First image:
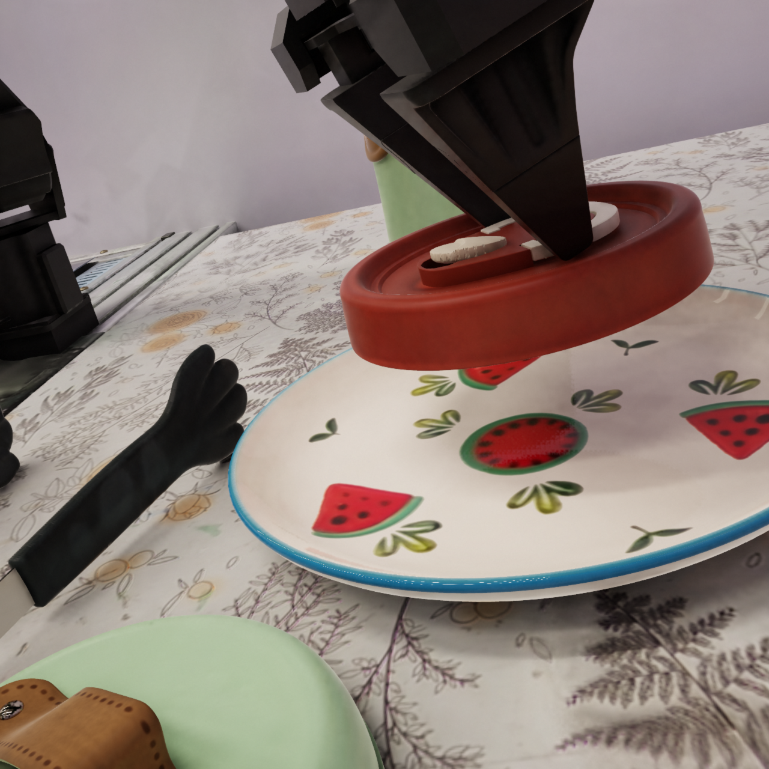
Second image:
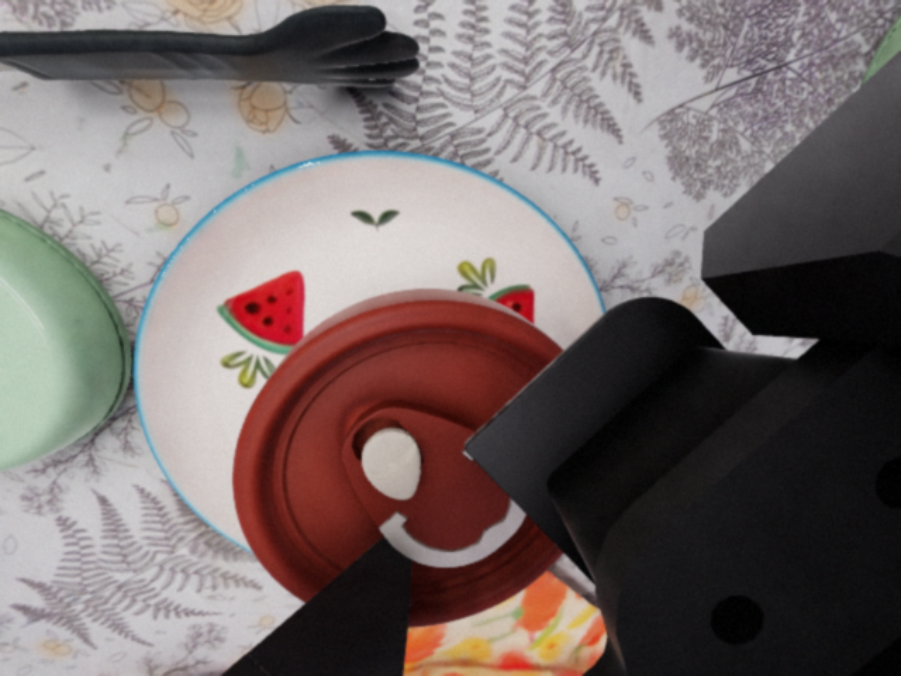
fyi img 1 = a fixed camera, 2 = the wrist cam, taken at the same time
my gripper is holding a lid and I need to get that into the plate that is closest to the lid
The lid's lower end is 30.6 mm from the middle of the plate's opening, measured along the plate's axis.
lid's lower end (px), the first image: (523, 293)
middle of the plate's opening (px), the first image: (528, 390)
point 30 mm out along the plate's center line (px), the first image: (512, 306)
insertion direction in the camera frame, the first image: [0.23, 0.90, 0.38]
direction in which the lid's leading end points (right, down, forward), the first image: [0.27, 0.90, 0.35]
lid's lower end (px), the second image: (428, 450)
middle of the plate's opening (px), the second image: (400, 409)
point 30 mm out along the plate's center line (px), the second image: (402, 450)
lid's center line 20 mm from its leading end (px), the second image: (434, 487)
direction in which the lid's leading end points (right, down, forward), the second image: [-0.16, -0.25, 0.96]
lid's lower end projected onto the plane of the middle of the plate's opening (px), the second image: (422, 408)
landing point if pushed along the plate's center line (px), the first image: (538, 378)
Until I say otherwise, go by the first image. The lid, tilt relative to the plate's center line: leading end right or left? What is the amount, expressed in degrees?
right, 3 degrees
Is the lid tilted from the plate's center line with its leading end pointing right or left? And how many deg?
right, 3 degrees
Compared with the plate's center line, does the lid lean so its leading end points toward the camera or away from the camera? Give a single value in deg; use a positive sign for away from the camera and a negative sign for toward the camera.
-1
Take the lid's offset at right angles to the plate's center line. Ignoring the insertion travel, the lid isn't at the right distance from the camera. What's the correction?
Bring it closer to the camera.
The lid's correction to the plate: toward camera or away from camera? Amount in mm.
Toward camera, 8.5 mm.
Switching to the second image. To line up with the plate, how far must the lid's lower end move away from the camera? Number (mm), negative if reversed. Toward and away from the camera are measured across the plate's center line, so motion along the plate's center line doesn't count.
-1.1
